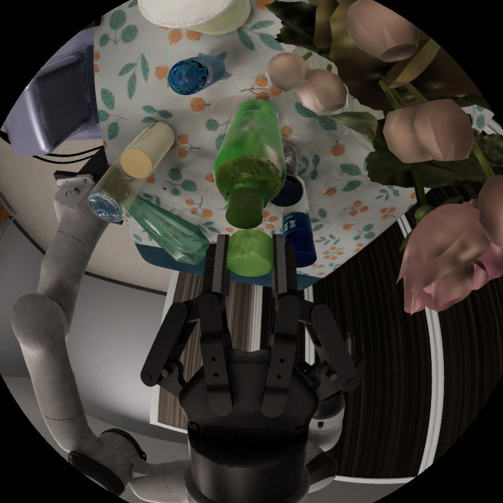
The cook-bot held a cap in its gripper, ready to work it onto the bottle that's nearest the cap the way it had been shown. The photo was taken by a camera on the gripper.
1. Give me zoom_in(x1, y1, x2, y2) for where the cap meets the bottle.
zoom_in(200, 180, 300, 280)
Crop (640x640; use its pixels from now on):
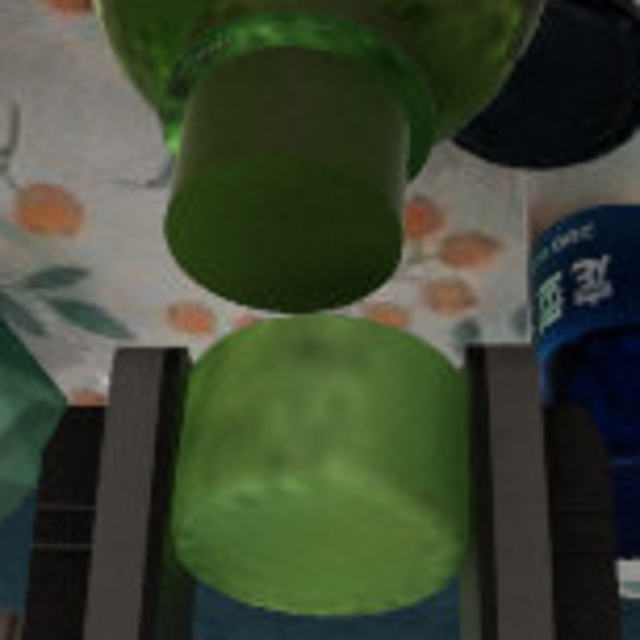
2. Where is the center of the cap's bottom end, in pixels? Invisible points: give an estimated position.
[328, 402]
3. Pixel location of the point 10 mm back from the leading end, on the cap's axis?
[322, 485]
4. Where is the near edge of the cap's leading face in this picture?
[340, 313]
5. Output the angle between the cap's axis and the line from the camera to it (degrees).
55
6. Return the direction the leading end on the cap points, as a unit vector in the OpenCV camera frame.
[0.06, -0.84, 0.54]
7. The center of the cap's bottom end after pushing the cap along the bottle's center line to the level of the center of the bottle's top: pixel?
[338, 272]
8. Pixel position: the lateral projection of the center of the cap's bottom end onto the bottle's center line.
[268, 371]
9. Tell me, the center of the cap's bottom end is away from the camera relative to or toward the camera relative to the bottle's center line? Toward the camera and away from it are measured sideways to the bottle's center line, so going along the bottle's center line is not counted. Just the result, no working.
Away
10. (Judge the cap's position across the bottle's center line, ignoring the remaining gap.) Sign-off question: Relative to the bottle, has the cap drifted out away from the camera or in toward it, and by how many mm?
Out away from the camera, 4.6 mm
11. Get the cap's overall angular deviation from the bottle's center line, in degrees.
1
